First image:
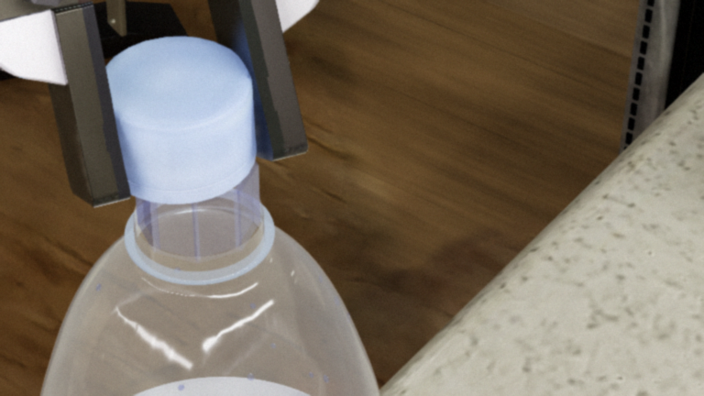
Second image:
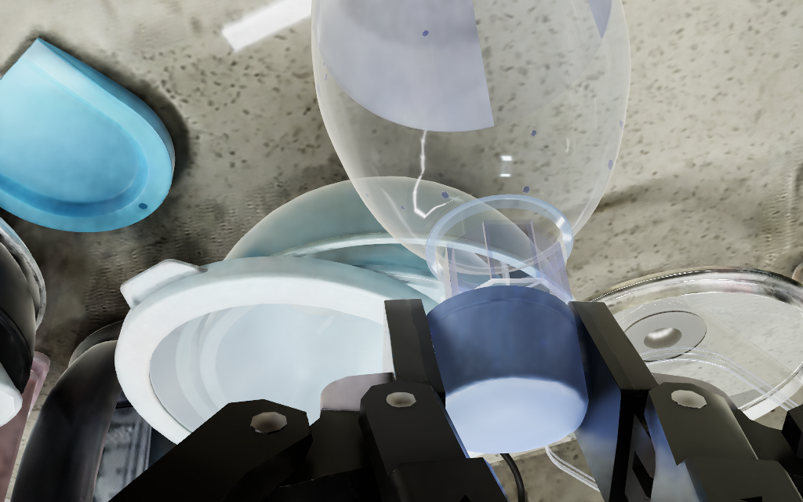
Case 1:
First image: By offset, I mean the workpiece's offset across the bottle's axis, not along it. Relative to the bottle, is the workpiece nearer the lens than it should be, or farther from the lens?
Nearer
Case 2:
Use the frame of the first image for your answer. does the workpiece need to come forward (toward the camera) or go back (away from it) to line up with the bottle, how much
back, 0.9 mm
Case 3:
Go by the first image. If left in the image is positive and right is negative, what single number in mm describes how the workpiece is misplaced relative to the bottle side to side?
+3.0 mm
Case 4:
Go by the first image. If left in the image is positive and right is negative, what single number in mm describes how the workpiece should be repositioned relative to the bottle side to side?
-3.0 mm
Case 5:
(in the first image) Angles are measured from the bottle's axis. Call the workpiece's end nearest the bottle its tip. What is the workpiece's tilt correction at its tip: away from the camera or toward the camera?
The tip needs 2° toward the camera.
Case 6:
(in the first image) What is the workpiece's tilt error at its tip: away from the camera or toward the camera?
The tip is off by 2° away from the camera.
